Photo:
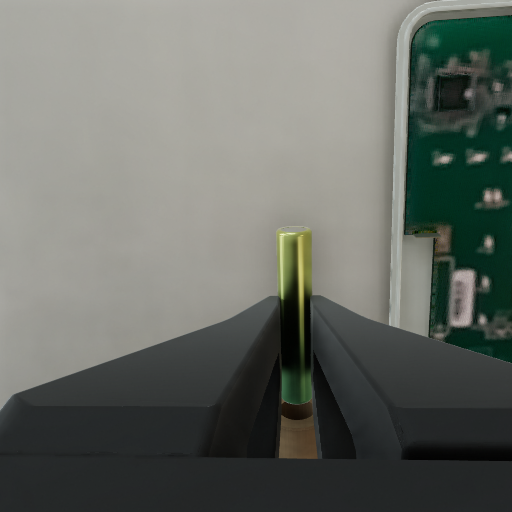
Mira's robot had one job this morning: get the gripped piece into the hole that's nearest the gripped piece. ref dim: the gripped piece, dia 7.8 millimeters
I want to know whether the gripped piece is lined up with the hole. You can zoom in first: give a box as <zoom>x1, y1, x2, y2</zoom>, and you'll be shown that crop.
<zoom>240, 280, 460, 500</zoom>
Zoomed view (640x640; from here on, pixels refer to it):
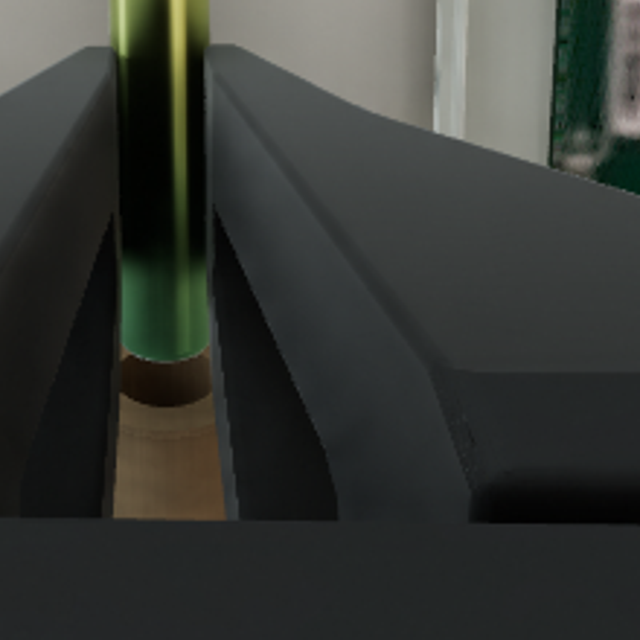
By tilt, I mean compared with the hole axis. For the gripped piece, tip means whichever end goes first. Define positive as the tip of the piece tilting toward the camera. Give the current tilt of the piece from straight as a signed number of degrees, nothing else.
2
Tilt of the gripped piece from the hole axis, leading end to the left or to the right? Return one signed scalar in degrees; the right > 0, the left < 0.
-1
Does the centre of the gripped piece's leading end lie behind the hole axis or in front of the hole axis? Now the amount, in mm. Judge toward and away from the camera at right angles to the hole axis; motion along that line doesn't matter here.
5 mm in front
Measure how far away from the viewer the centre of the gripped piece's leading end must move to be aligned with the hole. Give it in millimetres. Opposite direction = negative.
5
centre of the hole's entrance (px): (166, 375)
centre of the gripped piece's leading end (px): (165, 347)
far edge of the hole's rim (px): (165, 345)
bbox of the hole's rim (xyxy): [114, 346, 218, 407]
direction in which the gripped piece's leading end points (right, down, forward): [0.04, 0.97, 0.26]
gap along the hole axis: 6 mm
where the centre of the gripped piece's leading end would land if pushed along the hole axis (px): (167, 412)
